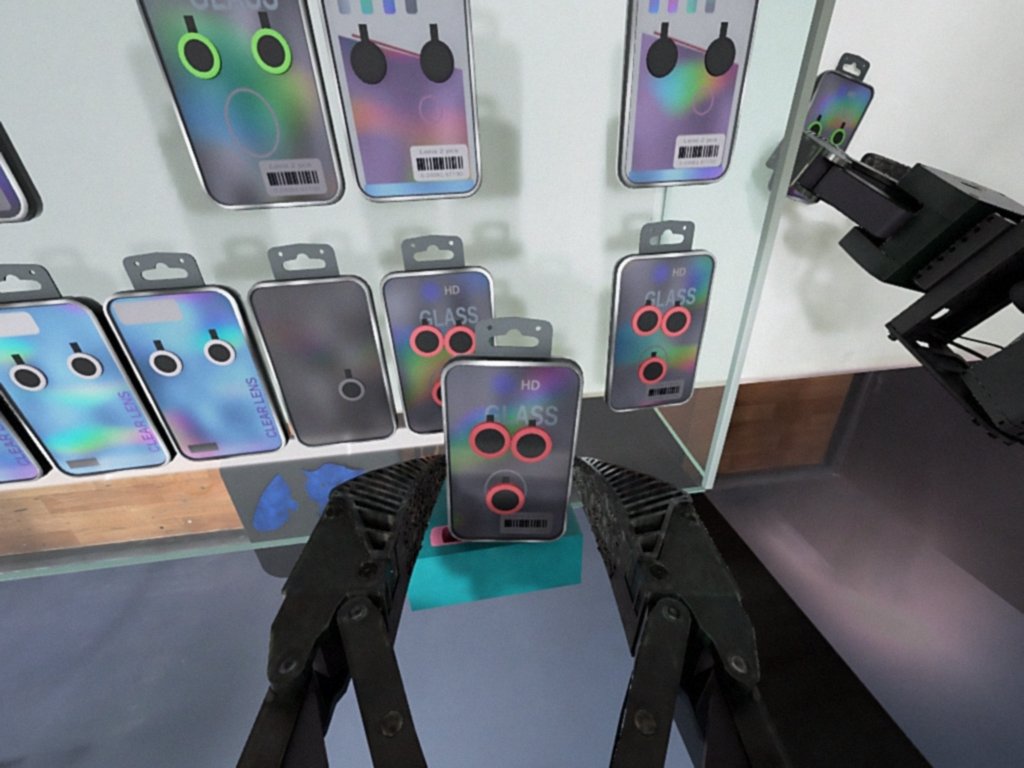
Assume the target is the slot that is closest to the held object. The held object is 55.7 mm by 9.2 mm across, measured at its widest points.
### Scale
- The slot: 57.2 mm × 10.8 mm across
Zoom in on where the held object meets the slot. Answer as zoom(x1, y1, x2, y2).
zoom(280, 170, 740, 630)
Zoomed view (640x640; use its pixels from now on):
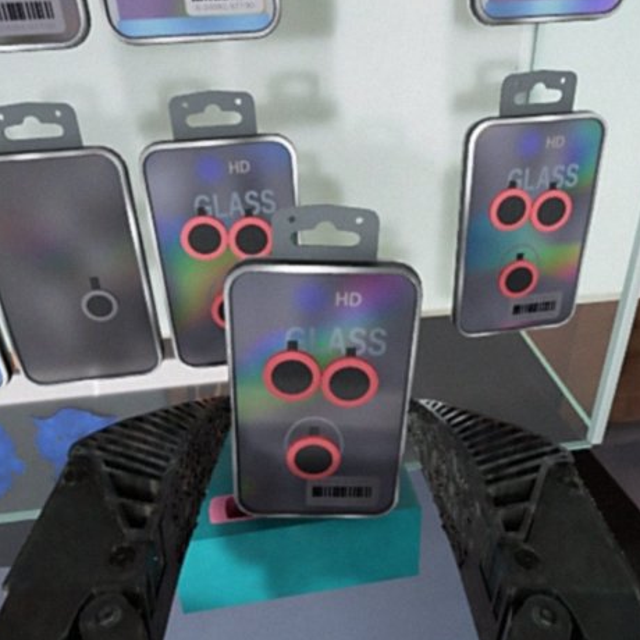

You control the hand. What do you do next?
Tilt the held object's tail end 4.5 deg left, pivoting on its leading end. Roll it 7.3 deg counterclockwise, as seen from its tail end. Shift the held object 0.0040 m left and 0.0111 m farther from the camera. Then push it straight in.
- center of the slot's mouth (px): [303, 497]
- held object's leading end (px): [315, 509]
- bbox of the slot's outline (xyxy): [225, 476, 379, 518]
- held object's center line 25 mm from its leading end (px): [317, 453]
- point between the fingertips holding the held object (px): [319, 380]
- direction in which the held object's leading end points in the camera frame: [-0.03, 0.90, 0.43]
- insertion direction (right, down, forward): [0.05, 0.89, 0.46]
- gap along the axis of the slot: 0.0054 m
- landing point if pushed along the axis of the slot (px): [316, 520]
